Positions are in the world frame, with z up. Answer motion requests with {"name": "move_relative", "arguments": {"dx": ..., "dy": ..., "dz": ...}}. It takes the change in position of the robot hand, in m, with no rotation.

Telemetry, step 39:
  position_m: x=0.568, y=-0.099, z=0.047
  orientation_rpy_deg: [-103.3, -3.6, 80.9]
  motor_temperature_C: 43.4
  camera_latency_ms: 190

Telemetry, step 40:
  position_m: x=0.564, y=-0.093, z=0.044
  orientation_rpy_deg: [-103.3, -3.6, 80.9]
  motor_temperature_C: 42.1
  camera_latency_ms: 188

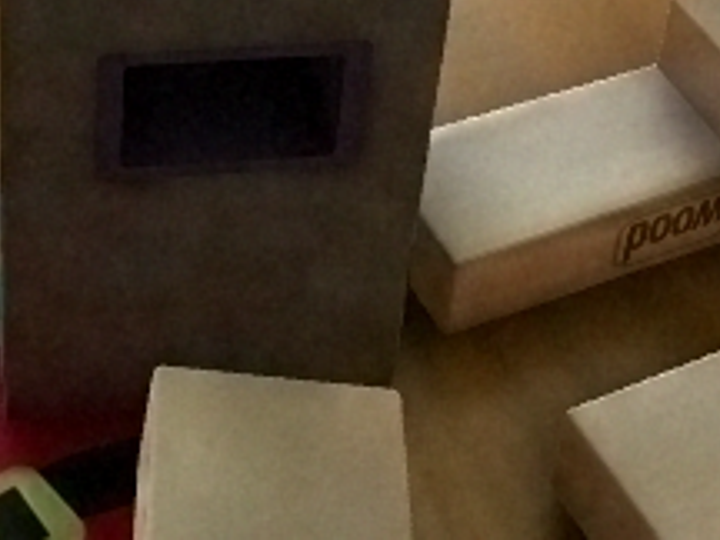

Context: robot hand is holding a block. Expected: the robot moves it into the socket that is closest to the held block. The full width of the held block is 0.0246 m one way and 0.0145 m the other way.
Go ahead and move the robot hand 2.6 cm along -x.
{"name": "move_relative", "arguments": {"dx": -0.026, "dy": 0.000, "dz": 0.000}}
